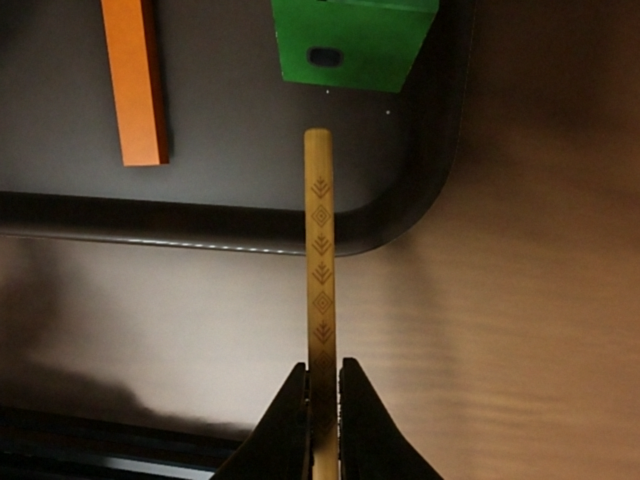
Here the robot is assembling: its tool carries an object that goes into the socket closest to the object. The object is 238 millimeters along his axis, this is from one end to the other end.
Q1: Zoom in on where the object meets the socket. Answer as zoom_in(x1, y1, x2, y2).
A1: zoom_in(210, 0, 470, 260)
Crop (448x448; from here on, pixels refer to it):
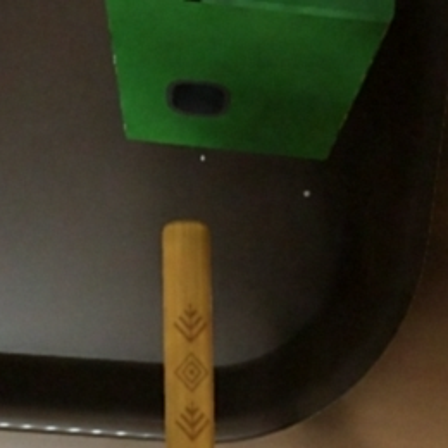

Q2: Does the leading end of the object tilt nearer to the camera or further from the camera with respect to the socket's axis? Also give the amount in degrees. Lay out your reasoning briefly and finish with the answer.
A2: Leading end at [186, 226]
20 mm back along its center line: [188, 359]
If it were straight, that would be at [172, 359]
The difference has a component of 0.0 px further from the camera
At about 1.18 px/mm, that's 0.0 / 1.18 = 0.0 mm
Its tail end leans asin(0.0 / 20) = 0° that way
So: 0°

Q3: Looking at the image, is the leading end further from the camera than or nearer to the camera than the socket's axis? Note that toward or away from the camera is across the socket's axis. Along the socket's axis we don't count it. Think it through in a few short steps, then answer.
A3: Leading end at [186, 226], socket at [198, 99]
Gap along the axis ≈ 18.2 mm
Pushed straight in, it lands at [198, 110]
Its miss has a component of 10.5 px further from the camera
Scale that way ≈ 3.65 px/mm
Offset = 10.5 / 3.65 = 2.9 mm
So: further

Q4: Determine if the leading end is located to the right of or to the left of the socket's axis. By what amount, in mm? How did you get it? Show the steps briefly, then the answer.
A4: Leading end at [186, 226], socket at [198, 99]
Gap along the axis ≈ 18.2 mm
Pushed straight in, it lands at [198, 110]
Its miss has a component of 1.4 px to the right
Scale that way ≈ 6.74 px/mm
Offset = 1.4 / 6.74 = 0.2 mm
So: right, 0.2 mm

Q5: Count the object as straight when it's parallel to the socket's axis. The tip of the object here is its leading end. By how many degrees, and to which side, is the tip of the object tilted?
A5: 7° to the left

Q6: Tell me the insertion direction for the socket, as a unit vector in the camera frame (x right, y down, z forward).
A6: [0.10, -0.99, 0.09]
